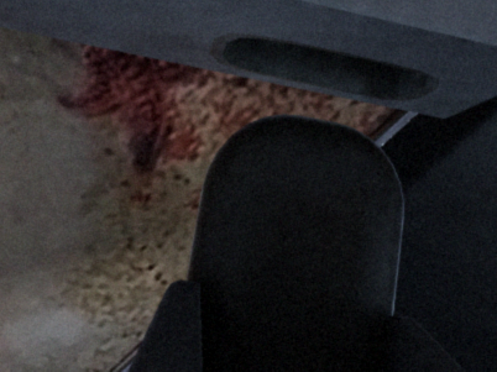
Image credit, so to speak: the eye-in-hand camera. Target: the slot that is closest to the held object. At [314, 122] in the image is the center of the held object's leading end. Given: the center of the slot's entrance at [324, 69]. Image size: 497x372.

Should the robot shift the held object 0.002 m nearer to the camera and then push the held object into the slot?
Not yet. That move goes the wrong way. Move the held object 0.002 m further from the camera. Then push it straight in.
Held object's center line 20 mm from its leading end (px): [294, 260]
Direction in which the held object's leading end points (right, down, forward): [0.15, -0.97, 0.19]
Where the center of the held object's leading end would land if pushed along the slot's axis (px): [322, 65]
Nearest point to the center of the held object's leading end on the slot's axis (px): [317, 125]
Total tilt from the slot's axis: 2°
